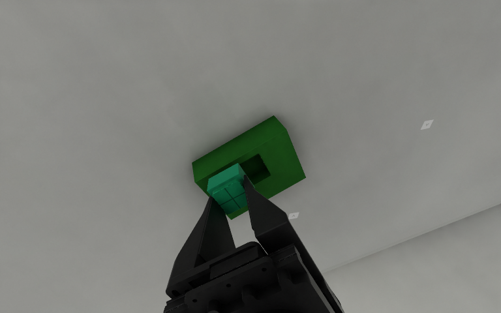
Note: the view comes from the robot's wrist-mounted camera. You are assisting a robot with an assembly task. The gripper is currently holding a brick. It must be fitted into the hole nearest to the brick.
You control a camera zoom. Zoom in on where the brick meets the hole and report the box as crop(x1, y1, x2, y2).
crop(130, 100, 280, 250)
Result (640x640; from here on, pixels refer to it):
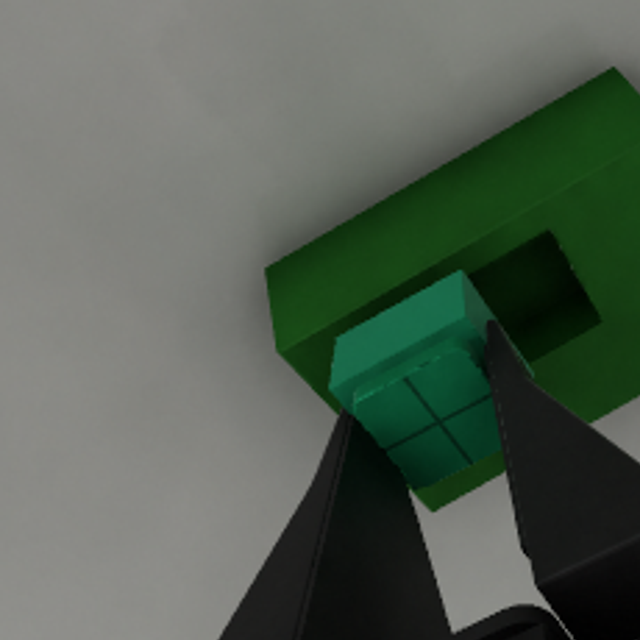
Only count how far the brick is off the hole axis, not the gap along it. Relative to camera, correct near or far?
Far
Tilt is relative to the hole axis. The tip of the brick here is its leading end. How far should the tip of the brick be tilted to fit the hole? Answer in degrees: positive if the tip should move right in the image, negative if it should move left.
-9°
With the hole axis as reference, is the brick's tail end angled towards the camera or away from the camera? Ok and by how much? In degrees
Towards, 12°
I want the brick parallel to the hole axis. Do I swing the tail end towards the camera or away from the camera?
Away
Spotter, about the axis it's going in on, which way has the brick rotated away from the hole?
Counterclockwise
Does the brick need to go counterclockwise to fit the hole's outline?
No
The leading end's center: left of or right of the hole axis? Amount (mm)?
Left, 20.0 mm
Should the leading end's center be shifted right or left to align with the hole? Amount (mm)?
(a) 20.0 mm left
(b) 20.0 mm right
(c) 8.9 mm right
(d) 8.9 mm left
b
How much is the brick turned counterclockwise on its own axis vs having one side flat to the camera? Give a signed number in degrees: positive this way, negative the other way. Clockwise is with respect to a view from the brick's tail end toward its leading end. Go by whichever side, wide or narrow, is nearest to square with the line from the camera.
30
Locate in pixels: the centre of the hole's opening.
(514, 313)
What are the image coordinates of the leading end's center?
(436, 355)
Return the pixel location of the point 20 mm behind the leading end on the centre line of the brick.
(438, 410)
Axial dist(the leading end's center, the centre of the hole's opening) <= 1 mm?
No
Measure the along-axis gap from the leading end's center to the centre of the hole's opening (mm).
11.1 mm
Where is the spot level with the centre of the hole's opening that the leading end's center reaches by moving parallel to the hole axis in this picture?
(425, 324)
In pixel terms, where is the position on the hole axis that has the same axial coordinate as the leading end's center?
(528, 343)
